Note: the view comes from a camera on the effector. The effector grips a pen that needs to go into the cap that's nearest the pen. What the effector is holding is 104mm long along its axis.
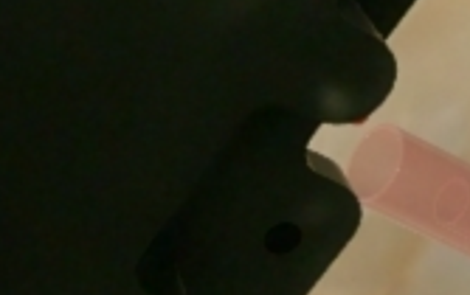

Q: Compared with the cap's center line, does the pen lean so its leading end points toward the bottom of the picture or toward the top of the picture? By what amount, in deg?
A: 0°
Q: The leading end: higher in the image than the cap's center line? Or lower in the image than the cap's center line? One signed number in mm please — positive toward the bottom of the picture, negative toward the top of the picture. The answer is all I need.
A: -5.1
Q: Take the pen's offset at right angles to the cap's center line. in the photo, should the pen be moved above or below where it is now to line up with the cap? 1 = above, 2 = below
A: 2
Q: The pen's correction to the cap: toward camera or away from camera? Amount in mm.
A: Toward camera, 1.4 mm.
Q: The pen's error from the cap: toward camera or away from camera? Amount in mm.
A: Away from camera, 1.4 mm.
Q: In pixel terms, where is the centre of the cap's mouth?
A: [373, 162]
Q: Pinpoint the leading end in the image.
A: [366, 119]
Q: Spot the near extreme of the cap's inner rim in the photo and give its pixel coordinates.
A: [393, 173]
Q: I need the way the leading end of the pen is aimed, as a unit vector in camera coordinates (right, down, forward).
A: [0.78, 0.39, 0.49]
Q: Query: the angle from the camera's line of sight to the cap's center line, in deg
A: 55°
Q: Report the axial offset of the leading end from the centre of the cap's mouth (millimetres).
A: 3.4 mm
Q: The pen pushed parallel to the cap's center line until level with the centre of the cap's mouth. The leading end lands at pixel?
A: [384, 128]
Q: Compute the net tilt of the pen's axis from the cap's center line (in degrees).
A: 0°
